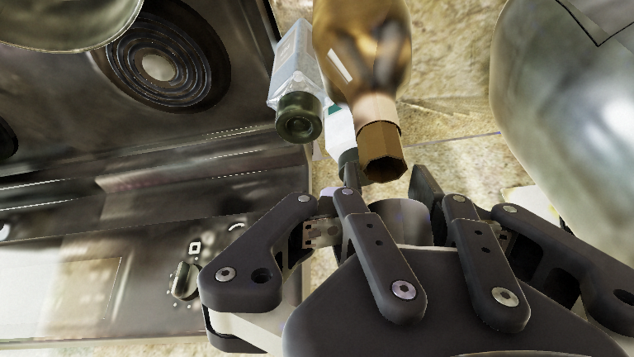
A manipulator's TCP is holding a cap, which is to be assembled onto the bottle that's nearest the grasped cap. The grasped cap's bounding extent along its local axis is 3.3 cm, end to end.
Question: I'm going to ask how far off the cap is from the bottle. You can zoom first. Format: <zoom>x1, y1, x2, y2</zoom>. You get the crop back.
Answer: <zoom>320, 90, 480, 250</zoom>
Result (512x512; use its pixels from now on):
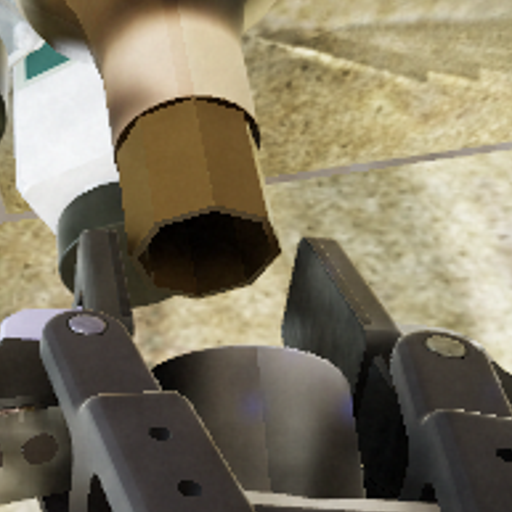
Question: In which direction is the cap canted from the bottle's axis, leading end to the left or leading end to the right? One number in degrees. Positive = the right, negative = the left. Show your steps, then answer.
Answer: Leading end at (237, 388)
10 mm back along its center line: (242, 451)
If it were straight, that would be at (249, 448)
The difference has a component of 6.7 px to the left
At about 7.26 px/mm, that's 6.7 / 7.26 = 0.9 mm
Its tail end leans asin(0.9 / 10) = 5° that way, so its leading end points to the right
=> 5
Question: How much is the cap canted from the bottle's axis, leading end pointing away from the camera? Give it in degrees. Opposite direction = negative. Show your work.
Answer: If it were straight, the cap would be seen about 60° from end-on
It's seen about 65° from end-on
Its tail end leans 65 - 60 = 5° further from the camera, so its leading end points nearer to the camera
=> -5
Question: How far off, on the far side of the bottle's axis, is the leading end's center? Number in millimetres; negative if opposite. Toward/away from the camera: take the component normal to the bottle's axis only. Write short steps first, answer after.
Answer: Leading end at (237, 388), bottle at (205, 255)
Gap along the axis ≈ 28.8 mm
Pushed straight on, it lands at (209, 239)
Its miss has a component of 14.8 px nearer to the camera
Scale that way ≈ 3.67 px/mm
Offset = 14.8 / 3.67 = 4.0 mm
=> -4.0
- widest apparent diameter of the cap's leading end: 216 px
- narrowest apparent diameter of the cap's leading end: 89 px
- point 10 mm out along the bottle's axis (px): (214, 302)
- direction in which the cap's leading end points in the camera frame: [0.06, -0.85, 0.52]
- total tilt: 7°
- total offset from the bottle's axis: 4.2 mm
